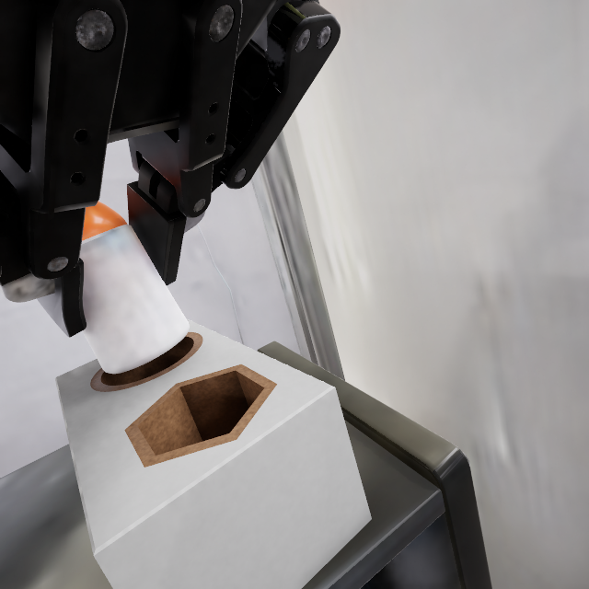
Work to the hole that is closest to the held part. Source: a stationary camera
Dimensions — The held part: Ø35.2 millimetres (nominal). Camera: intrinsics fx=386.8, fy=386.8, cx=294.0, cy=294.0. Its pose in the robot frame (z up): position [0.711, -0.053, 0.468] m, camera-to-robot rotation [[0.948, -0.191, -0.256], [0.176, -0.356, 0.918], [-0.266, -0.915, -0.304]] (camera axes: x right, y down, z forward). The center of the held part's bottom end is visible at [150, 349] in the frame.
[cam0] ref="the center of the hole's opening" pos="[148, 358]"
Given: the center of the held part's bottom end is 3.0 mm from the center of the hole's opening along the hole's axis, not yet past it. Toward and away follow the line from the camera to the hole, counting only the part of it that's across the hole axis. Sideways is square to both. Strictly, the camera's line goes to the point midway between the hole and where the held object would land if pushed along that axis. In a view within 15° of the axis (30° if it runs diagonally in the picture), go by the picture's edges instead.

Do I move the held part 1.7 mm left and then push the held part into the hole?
Not yet. Tilt the held part's upper end 6° right and 4° to the near side, pivoting on its leading end. Then make that move, and slide it straight in.
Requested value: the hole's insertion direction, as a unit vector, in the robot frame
[0.00, 0.00, -1.00]
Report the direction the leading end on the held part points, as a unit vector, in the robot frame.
[0.12, 0.01, -0.99]
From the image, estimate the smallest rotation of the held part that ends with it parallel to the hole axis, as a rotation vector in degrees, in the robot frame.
[-1, 7, 0]
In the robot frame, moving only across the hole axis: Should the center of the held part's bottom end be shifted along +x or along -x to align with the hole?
-x
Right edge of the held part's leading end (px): [190, 327]
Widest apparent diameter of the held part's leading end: 95 px
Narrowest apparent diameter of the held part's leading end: 22 px
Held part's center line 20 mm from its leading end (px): [124, 305]
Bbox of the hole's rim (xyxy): [100, 336, 193, 385]
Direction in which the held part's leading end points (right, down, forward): [0.38, 0.88, 0.28]
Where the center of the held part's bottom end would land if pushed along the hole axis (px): [153, 356]
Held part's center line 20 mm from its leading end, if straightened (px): [130, 303]
